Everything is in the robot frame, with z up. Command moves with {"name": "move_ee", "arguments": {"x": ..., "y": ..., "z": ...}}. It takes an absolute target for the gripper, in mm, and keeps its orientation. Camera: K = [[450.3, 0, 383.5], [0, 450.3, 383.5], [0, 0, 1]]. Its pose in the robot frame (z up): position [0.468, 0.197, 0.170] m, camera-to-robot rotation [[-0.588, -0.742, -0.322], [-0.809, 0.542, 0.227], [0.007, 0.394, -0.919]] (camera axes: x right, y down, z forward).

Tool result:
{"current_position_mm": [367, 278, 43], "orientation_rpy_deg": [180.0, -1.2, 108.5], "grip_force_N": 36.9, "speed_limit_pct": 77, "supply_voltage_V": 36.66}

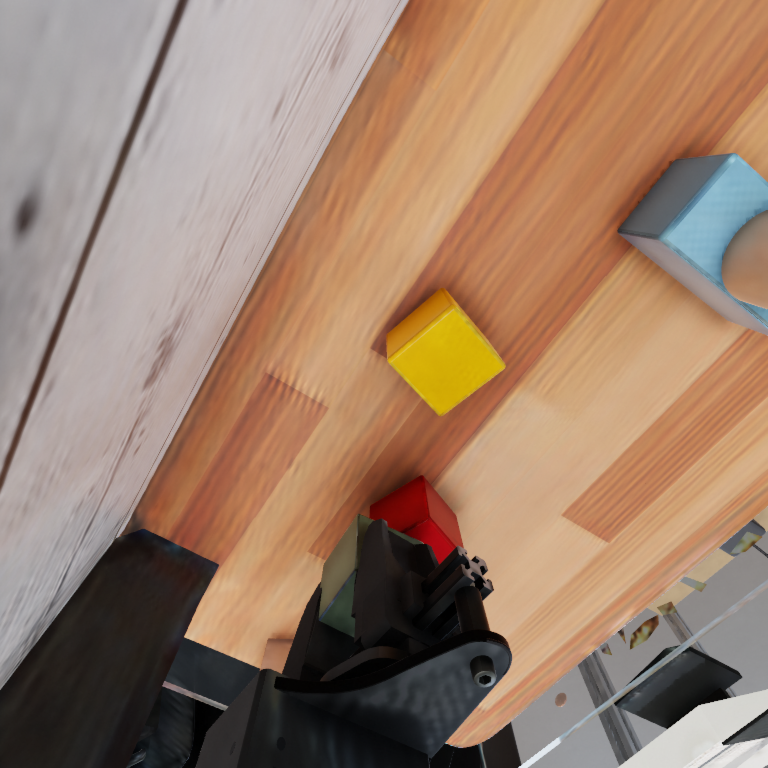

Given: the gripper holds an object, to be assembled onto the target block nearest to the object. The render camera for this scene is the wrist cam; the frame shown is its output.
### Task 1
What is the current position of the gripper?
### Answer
[367, 278, 43]
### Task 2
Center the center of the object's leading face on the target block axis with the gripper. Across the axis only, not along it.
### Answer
{"name": "move_ee", "arguments": {"x": 351, "y": 267, "z": 43}}
